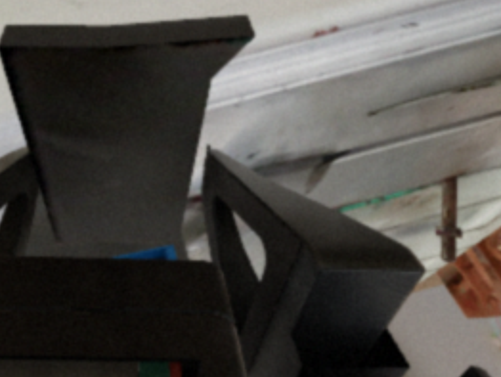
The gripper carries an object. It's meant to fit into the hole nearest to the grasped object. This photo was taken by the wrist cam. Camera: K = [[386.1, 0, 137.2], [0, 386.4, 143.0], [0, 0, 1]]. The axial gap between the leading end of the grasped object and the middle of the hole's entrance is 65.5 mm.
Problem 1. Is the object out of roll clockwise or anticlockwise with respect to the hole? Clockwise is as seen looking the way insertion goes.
clockwise
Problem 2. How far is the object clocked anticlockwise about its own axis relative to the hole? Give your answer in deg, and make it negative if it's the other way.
-11
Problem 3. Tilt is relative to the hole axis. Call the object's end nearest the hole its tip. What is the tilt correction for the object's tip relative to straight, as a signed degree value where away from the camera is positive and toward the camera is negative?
+4°
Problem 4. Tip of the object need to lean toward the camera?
No
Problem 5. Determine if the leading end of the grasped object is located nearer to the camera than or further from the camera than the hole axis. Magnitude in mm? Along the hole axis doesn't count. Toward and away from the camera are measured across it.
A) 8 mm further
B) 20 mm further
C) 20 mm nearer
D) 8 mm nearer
D
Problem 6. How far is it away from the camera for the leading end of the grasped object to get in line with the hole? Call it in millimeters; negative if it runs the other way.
+8
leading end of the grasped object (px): (118, 233)
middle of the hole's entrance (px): (120, 270)
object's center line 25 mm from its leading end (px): (113, 201)
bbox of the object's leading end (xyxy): [57, 222, 178, 245]
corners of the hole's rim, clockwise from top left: (70, 268), (165, 248), (172, 272), (72, 294)
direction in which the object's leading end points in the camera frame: [0.03, 0.67, 0.74]
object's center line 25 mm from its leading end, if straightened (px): (113, 205)
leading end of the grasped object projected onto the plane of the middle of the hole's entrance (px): (126, 283)
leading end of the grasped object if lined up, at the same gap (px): (111, 218)
